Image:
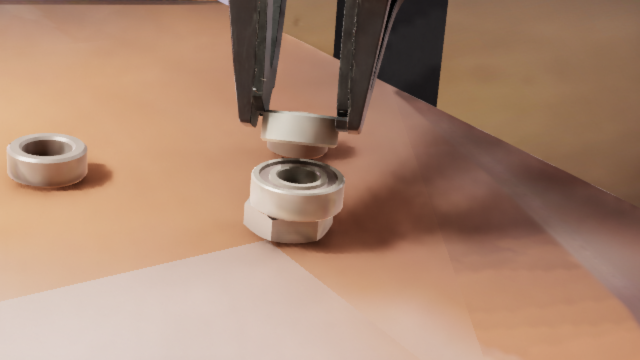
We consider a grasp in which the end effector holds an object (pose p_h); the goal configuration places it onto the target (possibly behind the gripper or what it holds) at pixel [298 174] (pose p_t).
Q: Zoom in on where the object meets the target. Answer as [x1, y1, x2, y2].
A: [210, 60, 390, 240]
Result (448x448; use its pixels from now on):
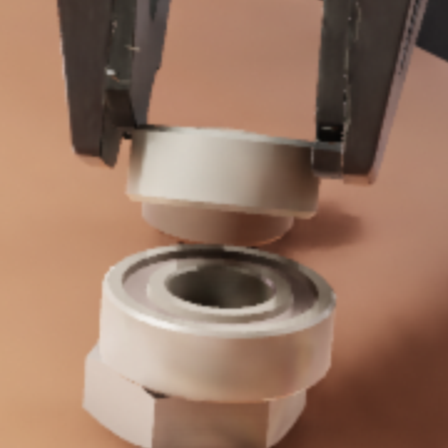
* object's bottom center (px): (220, 209)
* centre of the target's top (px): (220, 284)
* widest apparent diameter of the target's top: 234 px
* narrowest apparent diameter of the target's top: 88 px
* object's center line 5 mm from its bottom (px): (226, 155)
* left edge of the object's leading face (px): (125, 199)
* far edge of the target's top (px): (222, 242)
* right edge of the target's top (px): (337, 291)
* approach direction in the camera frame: [-0.06, 0.92, 0.38]
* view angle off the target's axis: 68 degrees
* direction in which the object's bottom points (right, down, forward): [-0.10, 0.99, 0.04]
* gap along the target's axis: 0.68 cm
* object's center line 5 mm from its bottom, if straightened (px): (224, 158)
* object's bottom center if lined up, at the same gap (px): (224, 215)
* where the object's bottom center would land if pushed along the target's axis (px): (216, 278)
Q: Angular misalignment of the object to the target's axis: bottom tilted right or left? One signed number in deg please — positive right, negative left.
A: -2
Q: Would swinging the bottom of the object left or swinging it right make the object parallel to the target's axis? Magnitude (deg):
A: right, 2 degrees
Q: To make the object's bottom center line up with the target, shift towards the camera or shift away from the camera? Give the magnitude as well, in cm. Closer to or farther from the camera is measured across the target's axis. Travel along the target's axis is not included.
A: towards, 0.14 cm
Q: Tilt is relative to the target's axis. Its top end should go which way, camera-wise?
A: Toward the camera.
